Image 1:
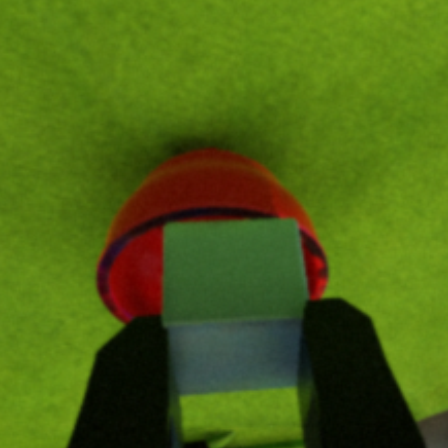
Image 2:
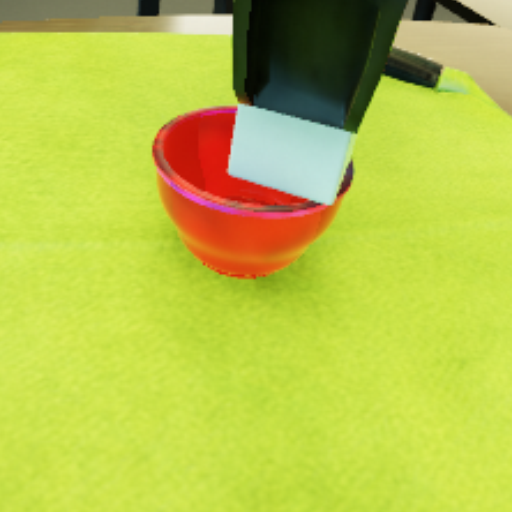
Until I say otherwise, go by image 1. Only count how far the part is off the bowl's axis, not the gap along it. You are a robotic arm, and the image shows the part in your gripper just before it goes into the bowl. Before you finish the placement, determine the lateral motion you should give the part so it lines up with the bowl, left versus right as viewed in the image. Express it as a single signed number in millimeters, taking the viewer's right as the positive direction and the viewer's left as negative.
-3.6 mm
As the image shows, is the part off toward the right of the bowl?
Yes
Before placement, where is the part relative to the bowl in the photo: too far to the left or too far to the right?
It's too far to the right.
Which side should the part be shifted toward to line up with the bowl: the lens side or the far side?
the far side
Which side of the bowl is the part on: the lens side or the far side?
the lens side
